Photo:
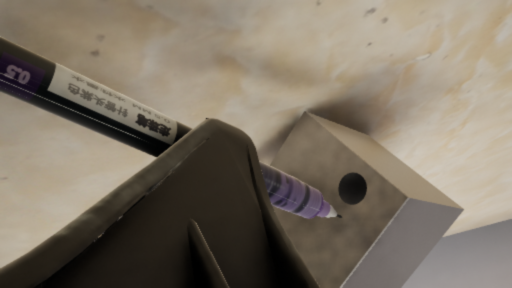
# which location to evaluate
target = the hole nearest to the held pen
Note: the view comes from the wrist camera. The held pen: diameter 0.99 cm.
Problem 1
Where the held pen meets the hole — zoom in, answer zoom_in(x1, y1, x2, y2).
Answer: zoom_in(240, 118, 410, 288)
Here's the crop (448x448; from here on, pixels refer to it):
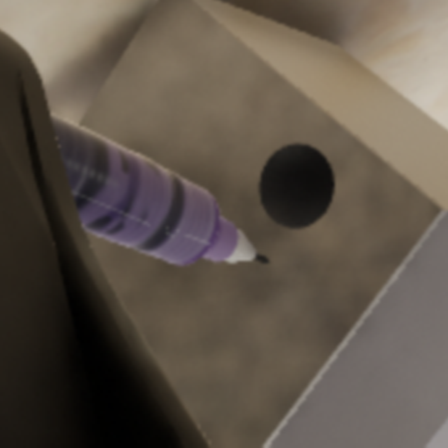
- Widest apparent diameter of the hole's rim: 85 px
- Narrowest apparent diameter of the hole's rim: 74 px

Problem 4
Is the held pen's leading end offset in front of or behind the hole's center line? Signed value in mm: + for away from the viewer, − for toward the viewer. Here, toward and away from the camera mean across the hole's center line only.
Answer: 1.0

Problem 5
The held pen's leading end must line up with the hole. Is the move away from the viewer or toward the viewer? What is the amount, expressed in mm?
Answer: 1.0 mm toward
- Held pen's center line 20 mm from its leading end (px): (160, 213)
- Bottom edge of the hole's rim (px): (290, 228)
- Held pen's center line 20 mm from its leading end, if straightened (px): (172, 251)
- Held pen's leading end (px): (268, 262)

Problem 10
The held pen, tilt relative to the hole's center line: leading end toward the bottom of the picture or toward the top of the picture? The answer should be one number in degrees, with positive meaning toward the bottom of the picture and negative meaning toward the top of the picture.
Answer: 11

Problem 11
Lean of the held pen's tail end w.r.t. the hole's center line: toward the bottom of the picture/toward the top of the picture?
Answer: Up

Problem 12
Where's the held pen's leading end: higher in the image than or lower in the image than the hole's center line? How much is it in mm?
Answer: 9.7 mm lower
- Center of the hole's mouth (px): (296, 185)
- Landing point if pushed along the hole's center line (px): (278, 263)
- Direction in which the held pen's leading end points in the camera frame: [0.72, 0.36, 0.60]
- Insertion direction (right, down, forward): [0.66, 0.17, 0.73]

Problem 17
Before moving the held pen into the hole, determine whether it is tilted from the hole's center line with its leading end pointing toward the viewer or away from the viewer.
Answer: Toward

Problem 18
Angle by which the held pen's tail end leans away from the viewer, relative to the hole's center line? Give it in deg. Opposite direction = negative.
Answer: 8
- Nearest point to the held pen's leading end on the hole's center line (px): (286, 183)
